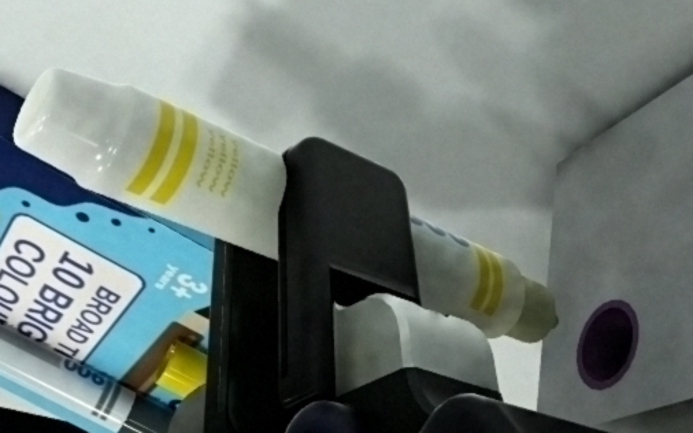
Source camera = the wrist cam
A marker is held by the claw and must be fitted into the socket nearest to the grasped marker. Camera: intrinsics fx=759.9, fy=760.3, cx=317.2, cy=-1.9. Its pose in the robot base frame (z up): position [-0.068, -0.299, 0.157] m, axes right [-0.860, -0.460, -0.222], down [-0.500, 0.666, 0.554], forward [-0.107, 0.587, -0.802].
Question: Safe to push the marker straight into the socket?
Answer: Not yet. Swing the marker's back end 4° toward the top of the picture and 22° further from the camera, pivoting on its leading end. Then guide it straight in.

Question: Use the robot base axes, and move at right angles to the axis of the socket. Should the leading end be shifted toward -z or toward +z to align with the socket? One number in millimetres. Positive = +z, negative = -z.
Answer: -1.3

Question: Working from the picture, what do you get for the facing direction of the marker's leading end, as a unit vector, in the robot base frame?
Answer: [-0.93, 0.23, -0.29]

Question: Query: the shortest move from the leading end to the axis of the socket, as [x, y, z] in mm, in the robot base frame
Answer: [0.0, -0.3, -1.3]

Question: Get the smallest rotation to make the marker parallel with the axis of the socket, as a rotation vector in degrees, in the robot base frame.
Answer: [0, 17, 14]

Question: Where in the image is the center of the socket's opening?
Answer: (606, 343)

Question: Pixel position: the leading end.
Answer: (555, 322)

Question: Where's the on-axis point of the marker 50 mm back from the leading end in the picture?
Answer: (374, 246)

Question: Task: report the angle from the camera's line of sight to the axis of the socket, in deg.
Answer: 55°

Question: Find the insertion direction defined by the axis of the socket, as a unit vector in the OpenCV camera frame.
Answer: [0.86, 0.50, 0.11]

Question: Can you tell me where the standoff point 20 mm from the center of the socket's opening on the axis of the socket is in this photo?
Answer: (524, 298)

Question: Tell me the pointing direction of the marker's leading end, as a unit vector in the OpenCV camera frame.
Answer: [0.75, 0.46, 0.47]

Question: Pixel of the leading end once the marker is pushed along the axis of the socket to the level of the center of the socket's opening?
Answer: (606, 350)

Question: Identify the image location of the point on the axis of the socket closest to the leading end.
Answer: (555, 315)
